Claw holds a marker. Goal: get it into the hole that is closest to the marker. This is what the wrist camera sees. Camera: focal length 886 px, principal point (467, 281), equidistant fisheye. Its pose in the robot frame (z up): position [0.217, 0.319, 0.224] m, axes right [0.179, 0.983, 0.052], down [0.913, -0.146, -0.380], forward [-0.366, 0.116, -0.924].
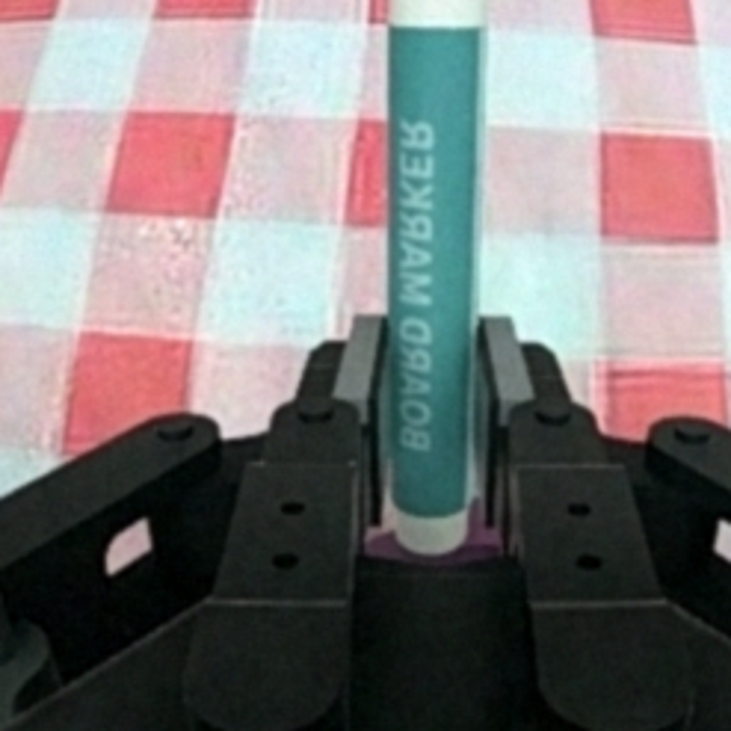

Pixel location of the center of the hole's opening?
(481, 563)
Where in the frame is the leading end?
(430, 535)
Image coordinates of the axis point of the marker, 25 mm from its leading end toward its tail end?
(431, 427)
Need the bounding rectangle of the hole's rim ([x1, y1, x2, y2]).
[434, 544, 528, 584]
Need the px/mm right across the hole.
5.1
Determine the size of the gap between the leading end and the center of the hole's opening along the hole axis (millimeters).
5
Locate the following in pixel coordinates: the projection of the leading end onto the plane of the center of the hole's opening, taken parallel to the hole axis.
(430, 558)
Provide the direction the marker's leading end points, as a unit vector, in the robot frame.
[0.72, -0.12, -0.68]
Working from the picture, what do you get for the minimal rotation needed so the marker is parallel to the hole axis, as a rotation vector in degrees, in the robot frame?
[-2, -13, 0]
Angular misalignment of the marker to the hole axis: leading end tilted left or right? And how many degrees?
0 degrees
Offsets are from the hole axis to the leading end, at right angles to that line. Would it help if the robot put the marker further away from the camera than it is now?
No
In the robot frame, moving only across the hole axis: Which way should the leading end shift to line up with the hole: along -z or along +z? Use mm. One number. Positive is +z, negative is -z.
2
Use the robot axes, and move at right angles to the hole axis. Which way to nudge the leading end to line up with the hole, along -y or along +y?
+y
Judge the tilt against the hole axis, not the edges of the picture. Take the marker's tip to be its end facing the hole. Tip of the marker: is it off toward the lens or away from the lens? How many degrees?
Away from the lens, 13°
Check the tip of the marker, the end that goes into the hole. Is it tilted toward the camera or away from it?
Away from it
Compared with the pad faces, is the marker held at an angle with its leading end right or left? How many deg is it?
0 degrees
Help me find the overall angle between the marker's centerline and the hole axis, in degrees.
13
